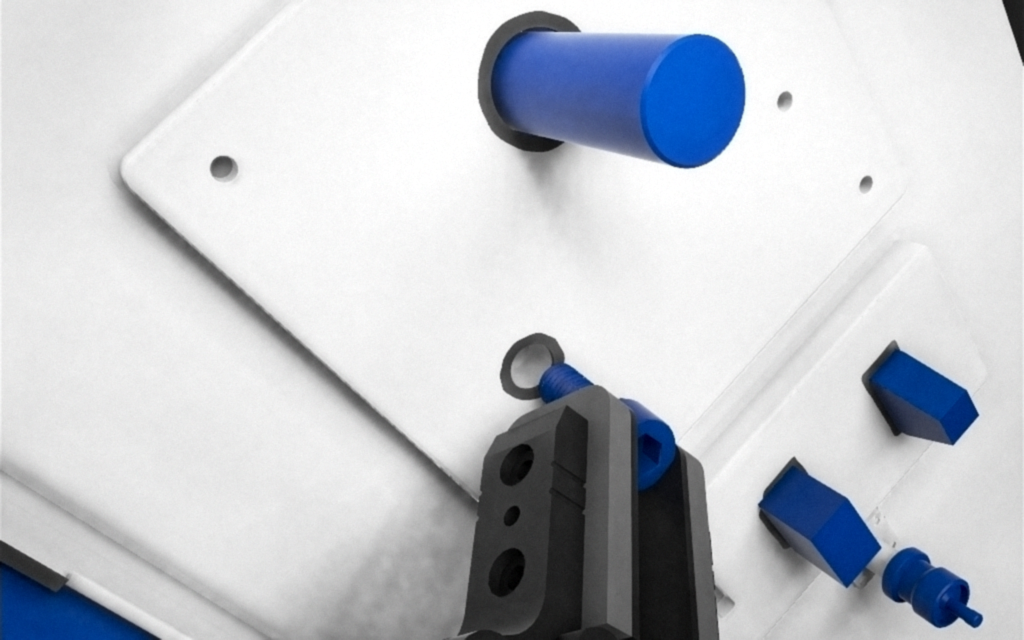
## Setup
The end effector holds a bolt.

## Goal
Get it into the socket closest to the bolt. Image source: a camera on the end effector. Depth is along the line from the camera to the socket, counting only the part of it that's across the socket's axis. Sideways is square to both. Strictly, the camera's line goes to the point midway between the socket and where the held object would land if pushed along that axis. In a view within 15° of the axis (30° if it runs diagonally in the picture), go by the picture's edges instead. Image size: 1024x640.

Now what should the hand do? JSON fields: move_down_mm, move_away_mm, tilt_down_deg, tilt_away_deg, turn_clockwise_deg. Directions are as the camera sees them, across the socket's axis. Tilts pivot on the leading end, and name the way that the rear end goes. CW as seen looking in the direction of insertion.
{"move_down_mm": 0.2, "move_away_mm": -5.9, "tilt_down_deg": -3, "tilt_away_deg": 0, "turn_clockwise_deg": 0}
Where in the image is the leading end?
x=557, y=383
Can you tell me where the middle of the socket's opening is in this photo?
x=532, y=367
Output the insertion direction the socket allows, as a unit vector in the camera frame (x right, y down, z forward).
[-0.45, -0.29, 0.85]
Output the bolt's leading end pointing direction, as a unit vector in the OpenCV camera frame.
[-0.41, -0.33, 0.85]
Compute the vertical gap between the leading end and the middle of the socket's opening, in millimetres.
1.1 mm
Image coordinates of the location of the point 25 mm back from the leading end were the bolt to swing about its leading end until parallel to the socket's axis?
x=636, y=440
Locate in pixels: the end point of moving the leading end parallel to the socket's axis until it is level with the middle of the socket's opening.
x=554, y=381
